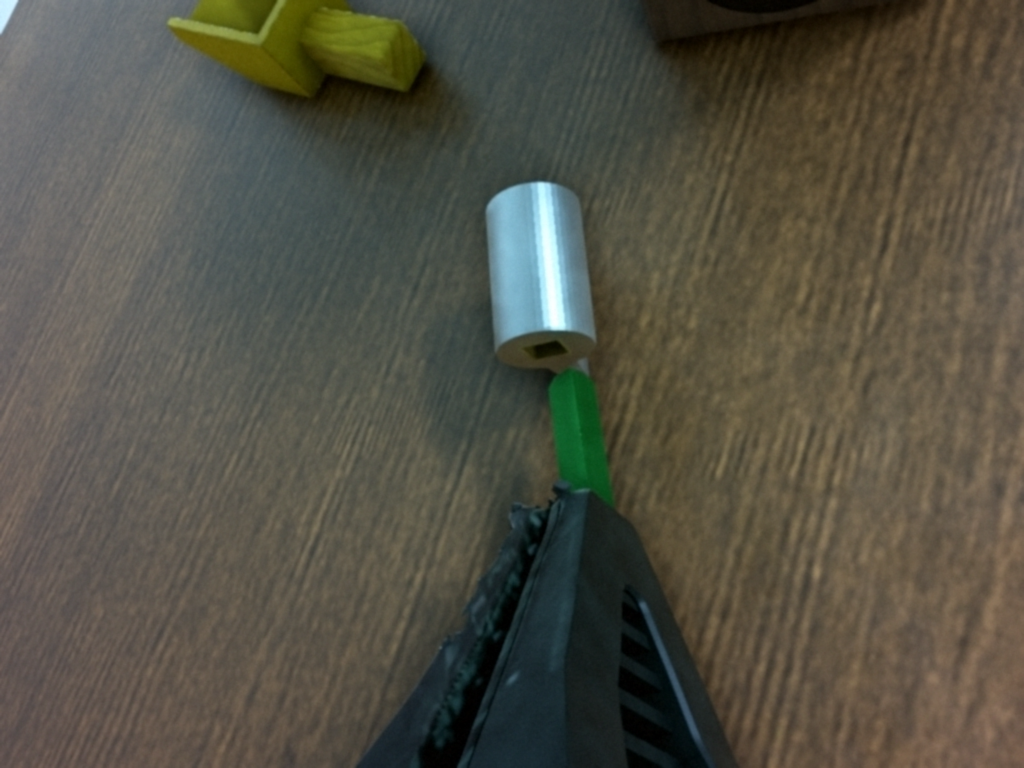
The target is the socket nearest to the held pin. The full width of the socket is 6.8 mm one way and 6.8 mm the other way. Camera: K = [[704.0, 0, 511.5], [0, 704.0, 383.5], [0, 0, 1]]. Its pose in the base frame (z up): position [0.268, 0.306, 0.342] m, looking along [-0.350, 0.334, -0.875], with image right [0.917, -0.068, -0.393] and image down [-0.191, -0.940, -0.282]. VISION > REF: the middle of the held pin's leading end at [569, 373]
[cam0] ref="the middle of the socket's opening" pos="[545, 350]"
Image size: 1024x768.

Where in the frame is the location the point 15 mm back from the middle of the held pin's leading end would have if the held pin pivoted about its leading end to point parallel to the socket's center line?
[578, 456]

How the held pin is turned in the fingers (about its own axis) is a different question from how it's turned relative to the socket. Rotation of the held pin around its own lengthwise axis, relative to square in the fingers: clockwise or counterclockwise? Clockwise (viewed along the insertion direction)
counterclockwise

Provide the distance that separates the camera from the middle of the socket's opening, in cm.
12.7 cm

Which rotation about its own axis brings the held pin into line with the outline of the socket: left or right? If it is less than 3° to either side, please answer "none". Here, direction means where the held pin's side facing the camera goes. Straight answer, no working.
right

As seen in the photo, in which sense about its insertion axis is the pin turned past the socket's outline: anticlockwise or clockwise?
anticlockwise

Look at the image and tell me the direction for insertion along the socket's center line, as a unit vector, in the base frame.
[0.00, 1.00, 0.00]

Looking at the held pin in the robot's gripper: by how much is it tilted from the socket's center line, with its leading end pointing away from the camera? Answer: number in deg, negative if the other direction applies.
+10

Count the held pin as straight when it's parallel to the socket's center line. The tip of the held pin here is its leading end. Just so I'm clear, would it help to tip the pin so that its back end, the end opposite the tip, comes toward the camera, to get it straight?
No

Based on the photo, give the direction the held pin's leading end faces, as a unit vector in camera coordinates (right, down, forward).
[-0.08, -0.86, 0.50]

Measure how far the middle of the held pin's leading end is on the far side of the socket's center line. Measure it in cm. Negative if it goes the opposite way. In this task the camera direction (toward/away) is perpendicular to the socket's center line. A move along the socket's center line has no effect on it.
-0.02

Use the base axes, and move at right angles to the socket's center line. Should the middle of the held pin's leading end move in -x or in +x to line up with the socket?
-x

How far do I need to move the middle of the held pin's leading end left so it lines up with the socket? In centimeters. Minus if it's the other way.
+0.38

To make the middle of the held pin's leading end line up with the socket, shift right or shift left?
left

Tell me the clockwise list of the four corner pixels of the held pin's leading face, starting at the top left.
[549, 376], [568, 363], [589, 371], [570, 383]

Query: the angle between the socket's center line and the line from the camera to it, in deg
68°

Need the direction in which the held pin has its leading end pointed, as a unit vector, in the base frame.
[-0.08, 0.98, -0.16]

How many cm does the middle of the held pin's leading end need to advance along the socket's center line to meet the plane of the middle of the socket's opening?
0.50 cm
